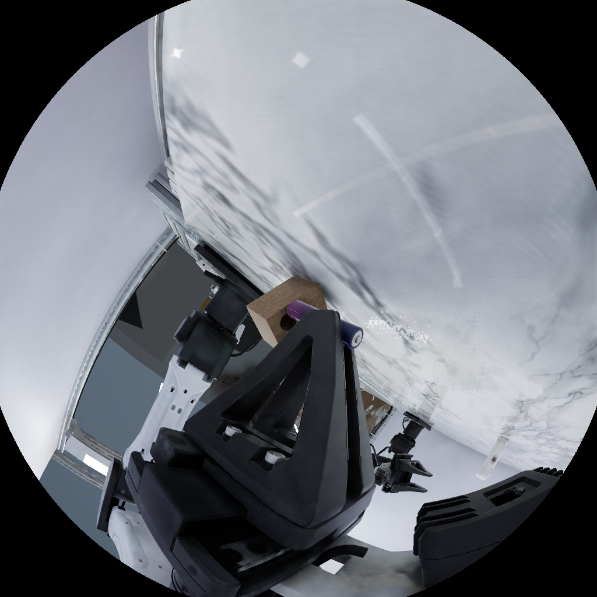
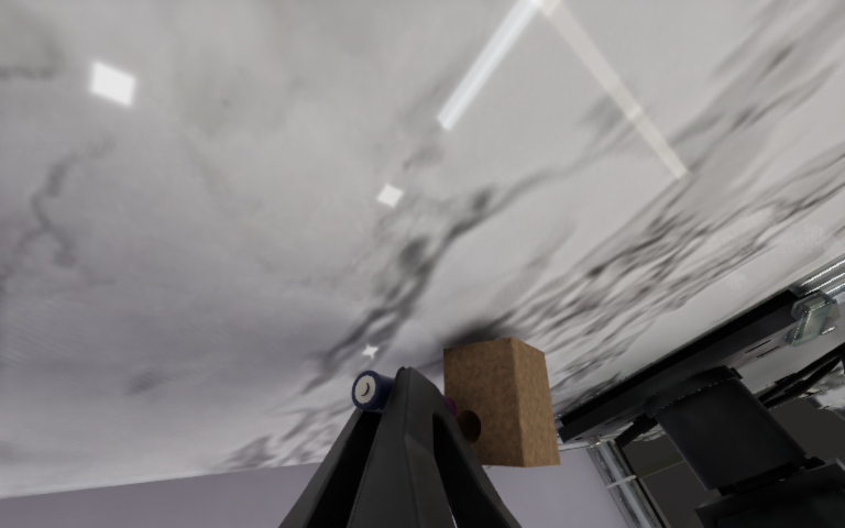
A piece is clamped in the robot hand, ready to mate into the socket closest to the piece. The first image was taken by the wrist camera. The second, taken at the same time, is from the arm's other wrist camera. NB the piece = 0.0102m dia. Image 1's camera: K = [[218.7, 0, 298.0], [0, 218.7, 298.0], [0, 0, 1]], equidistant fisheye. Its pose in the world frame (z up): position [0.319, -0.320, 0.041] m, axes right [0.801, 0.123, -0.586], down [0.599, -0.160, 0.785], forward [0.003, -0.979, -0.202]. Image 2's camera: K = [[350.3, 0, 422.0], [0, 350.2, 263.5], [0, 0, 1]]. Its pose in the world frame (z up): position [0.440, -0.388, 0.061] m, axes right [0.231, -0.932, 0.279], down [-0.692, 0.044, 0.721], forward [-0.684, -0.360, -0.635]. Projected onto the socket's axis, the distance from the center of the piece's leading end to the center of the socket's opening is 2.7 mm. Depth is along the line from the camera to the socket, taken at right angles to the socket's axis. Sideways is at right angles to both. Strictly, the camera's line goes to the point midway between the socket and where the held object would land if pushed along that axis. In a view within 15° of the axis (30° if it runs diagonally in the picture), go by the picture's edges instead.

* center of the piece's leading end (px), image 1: [293, 308]
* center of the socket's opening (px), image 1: [288, 322]
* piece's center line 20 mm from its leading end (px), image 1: [319, 320]
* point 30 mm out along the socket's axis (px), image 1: [322, 341]
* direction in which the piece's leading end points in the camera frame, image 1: [-0.63, -0.27, 0.73]
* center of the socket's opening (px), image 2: [467, 427]
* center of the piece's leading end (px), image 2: [445, 411]
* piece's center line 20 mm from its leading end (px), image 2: [413, 402]
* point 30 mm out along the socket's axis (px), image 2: [410, 422]
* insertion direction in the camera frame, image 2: [0.63, 0.37, 0.69]
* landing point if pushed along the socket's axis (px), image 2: [449, 411]
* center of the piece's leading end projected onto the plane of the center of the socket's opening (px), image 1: [291, 307]

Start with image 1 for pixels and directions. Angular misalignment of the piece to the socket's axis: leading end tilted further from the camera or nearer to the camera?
nearer

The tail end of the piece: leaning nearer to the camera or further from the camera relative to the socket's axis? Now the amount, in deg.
6° further

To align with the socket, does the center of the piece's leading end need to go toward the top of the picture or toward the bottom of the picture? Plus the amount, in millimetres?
8.2 mm down

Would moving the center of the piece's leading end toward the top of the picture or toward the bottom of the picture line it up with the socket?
down

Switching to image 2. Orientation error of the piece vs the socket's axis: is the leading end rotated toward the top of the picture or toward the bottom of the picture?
down

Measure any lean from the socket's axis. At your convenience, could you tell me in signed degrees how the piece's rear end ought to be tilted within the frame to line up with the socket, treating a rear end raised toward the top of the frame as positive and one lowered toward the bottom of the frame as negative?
-4°

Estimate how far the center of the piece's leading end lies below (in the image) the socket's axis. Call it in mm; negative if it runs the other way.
-4.3

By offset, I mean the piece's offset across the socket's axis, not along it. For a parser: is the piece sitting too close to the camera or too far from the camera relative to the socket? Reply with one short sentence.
It is too far from the camera.

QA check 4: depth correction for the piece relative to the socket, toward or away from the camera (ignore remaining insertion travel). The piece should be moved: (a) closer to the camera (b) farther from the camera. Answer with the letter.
a
